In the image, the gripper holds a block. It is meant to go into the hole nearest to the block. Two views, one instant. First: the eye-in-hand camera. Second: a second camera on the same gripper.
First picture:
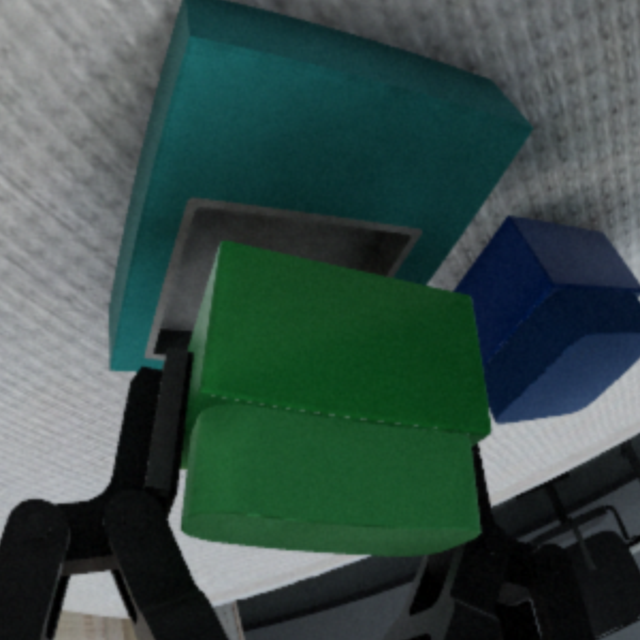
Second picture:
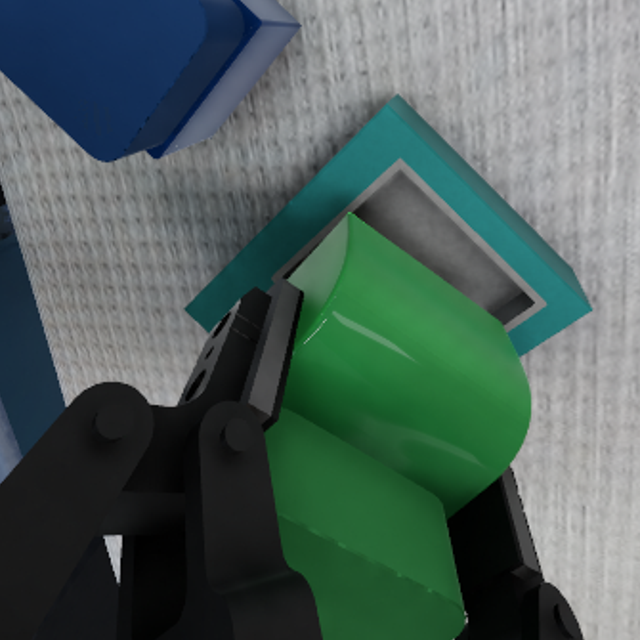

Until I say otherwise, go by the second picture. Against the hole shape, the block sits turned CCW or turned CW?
CCW
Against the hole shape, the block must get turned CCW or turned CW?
CW
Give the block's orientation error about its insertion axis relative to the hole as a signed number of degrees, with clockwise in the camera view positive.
-4°
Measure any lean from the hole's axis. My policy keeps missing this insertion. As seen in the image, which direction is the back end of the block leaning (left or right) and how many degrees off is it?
Right, 15 degrees
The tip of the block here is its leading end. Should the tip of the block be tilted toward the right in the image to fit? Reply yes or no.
yes
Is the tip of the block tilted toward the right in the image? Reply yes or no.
no
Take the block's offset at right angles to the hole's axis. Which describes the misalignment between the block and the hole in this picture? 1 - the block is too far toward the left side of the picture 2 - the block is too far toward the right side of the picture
1
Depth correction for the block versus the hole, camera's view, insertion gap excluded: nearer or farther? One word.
nearer
